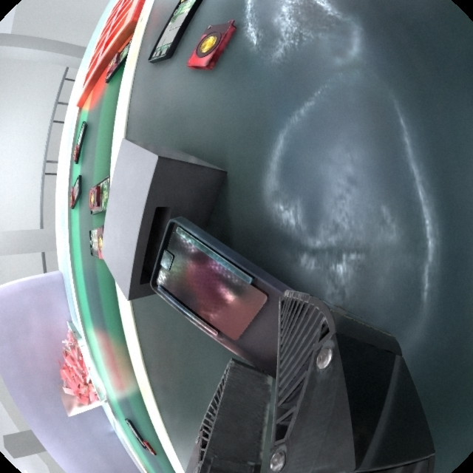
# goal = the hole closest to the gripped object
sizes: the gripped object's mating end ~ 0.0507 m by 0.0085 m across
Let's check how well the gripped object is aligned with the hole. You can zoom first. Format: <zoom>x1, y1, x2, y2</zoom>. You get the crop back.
<zoom>90, 160, 320, 390</zoom>
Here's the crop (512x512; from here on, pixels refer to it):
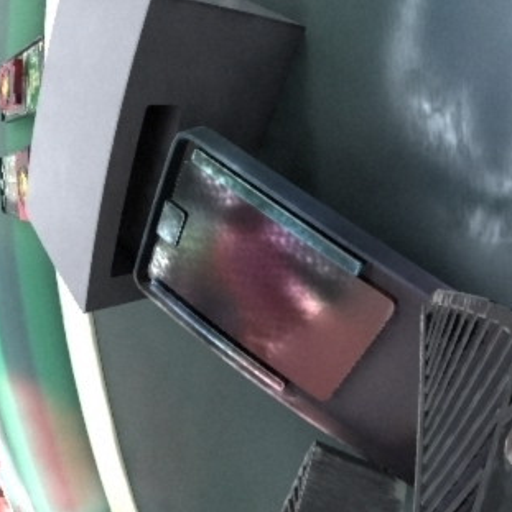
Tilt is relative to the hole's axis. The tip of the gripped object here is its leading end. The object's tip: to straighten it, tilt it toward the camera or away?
Away, by 15°.
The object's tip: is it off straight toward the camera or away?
Toward, by 15°.
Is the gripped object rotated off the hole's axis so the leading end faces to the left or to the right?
Left
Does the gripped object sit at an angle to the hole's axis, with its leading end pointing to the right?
No
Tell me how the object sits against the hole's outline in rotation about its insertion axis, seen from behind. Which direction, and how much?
Counterclockwise, 2 degrees
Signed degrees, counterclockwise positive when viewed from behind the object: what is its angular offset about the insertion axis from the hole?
+2
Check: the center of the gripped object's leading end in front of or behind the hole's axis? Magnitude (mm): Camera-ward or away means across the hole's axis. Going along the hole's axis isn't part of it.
0 mm
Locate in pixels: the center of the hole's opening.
[142, 197]
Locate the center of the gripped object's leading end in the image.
[160, 206]
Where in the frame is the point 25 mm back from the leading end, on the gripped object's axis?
[234, 265]
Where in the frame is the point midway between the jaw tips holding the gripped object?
[414, 391]
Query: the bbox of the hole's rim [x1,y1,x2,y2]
[109, 104, 184, 278]
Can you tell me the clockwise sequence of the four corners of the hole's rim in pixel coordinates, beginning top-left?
[147, 104], [184, 105], [141, 271], [109, 278]
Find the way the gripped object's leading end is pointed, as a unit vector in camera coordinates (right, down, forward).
[-0.81, -0.53, 0.24]
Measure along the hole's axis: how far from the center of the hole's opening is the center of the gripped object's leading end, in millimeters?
7 mm
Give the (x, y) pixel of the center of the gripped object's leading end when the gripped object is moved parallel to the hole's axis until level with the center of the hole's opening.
[147, 192]
